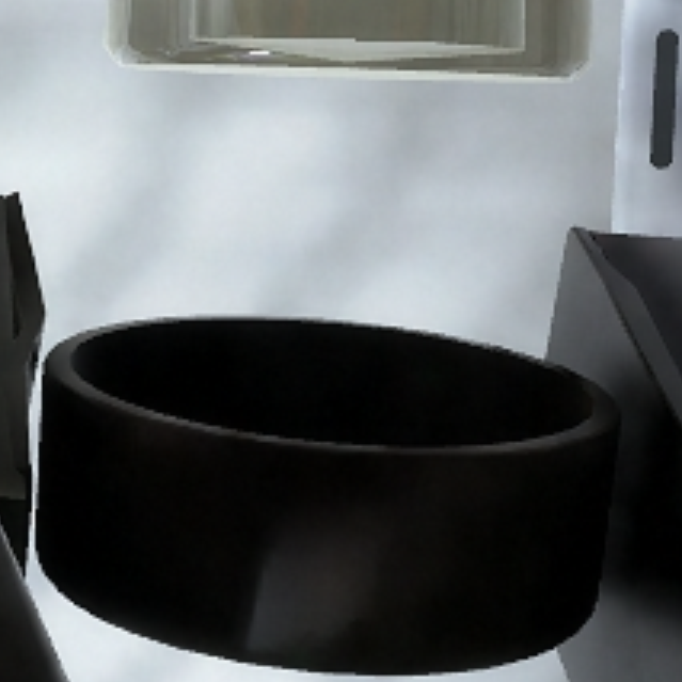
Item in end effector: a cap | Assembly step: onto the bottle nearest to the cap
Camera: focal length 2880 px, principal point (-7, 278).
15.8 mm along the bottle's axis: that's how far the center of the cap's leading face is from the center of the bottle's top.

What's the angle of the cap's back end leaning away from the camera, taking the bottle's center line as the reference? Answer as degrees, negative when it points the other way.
8.3

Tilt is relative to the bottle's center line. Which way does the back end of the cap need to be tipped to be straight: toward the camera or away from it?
The back end needs to be tipped toward the camera.

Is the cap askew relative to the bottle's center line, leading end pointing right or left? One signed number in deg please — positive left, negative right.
-2.4

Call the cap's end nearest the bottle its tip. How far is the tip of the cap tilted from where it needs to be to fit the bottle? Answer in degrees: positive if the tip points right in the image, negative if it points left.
+2.4°
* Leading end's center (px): (329, 377)
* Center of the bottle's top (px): (344, 74)
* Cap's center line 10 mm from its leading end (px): (313, 559)
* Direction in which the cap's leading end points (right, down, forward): [0.06, -0.98, -0.20]
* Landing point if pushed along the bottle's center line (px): (343, 76)
